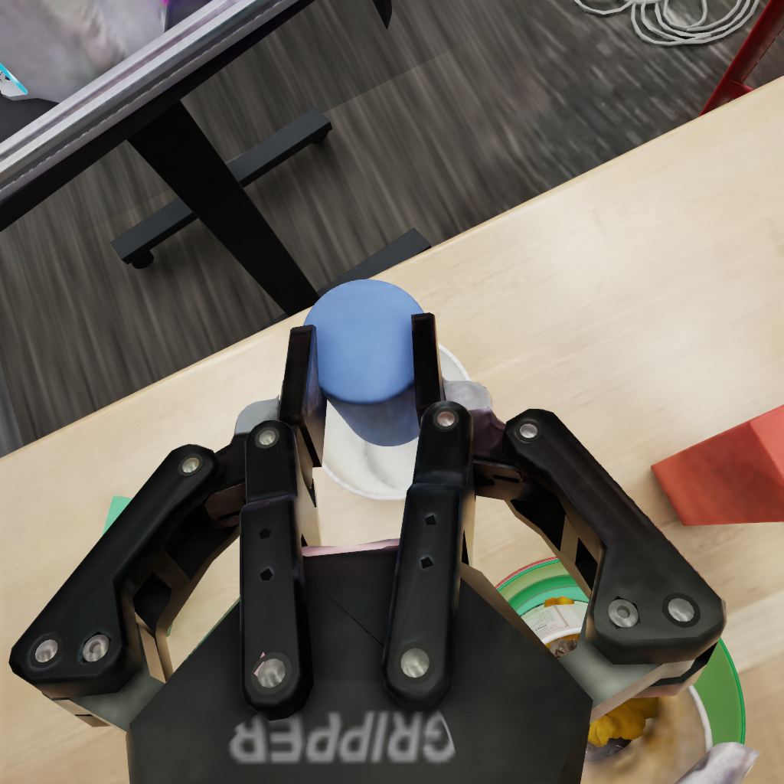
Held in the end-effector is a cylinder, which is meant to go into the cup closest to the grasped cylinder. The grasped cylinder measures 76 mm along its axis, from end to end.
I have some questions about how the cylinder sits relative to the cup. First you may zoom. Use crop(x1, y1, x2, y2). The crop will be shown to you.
crop(230, 170, 570, 510)
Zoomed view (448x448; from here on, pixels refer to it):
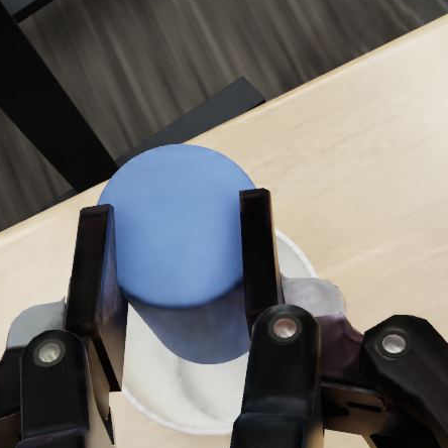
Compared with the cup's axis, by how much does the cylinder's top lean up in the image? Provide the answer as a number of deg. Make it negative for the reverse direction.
1
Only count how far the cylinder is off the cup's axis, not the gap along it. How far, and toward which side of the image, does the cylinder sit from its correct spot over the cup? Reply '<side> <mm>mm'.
right 5.3mm
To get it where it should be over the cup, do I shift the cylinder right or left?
left
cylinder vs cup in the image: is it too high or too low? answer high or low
low
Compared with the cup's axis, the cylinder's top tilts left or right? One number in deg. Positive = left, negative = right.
-3
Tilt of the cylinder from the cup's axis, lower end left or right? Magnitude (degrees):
left, 3°
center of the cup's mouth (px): [211, 320]
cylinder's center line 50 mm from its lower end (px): [191, 257]
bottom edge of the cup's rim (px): [211, 430]
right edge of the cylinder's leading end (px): [273, 301]
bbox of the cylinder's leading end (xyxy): [148, 243, 273, 365]
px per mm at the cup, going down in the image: 2.8
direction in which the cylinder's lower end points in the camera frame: [0.09, 0.24, 0.97]
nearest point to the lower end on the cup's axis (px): [193, 298]
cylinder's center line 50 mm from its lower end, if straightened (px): [179, 261]
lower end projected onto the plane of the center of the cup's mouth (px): [226, 324]
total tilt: 3°
